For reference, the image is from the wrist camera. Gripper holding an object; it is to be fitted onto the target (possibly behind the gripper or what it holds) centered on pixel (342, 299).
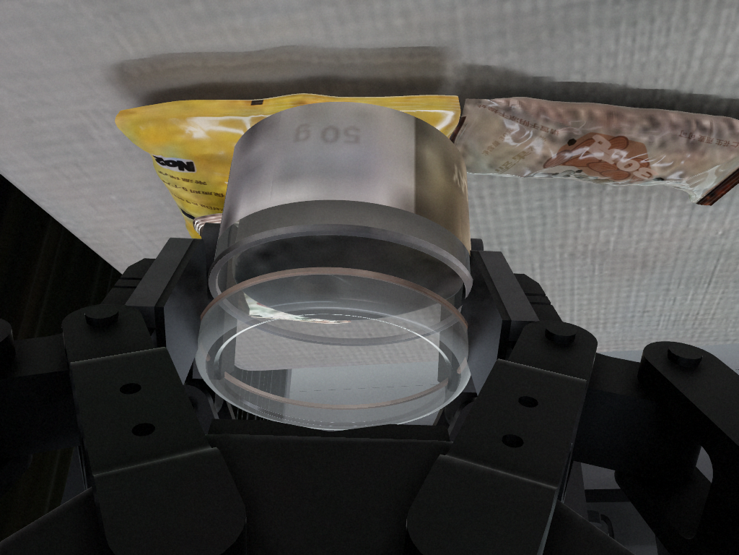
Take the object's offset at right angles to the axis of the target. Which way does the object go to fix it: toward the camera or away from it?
Toward the camera, 11 mm.
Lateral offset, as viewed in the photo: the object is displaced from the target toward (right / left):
Left
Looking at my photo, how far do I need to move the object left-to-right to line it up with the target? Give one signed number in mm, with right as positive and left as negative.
+1 mm
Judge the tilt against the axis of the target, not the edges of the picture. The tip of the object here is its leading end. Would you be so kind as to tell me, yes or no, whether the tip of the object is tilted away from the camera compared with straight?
Yes
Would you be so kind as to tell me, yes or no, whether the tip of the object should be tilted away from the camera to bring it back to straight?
No
